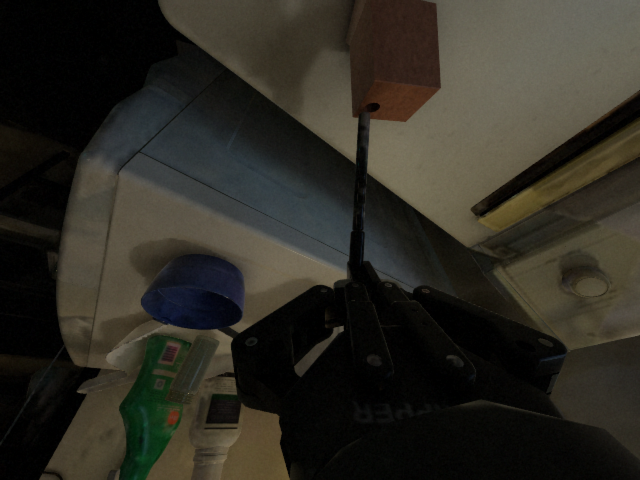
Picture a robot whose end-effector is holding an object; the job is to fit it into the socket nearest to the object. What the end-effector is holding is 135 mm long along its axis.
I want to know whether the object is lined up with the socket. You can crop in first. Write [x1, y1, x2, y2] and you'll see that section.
[310, 70, 410, 170]
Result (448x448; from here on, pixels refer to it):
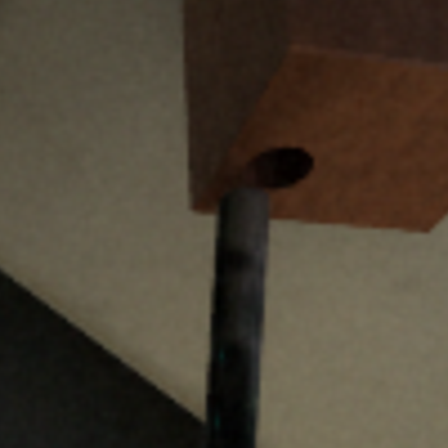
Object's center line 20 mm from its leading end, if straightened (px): (249, 320)
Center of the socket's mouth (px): (277, 169)
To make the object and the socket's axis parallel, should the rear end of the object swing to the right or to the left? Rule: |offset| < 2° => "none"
Right
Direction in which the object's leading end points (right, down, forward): [0.05, -1.00, -0.05]
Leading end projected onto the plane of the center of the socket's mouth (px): (243, 173)
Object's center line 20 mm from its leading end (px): (237, 324)
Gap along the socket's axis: 3.7 mm
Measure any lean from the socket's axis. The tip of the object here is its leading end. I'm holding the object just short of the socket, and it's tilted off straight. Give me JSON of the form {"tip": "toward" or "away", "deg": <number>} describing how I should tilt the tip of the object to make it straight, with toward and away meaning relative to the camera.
{"tip": "away", "deg": 3}
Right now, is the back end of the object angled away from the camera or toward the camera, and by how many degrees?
Away from the camera, 3 degrees
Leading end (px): (244, 196)
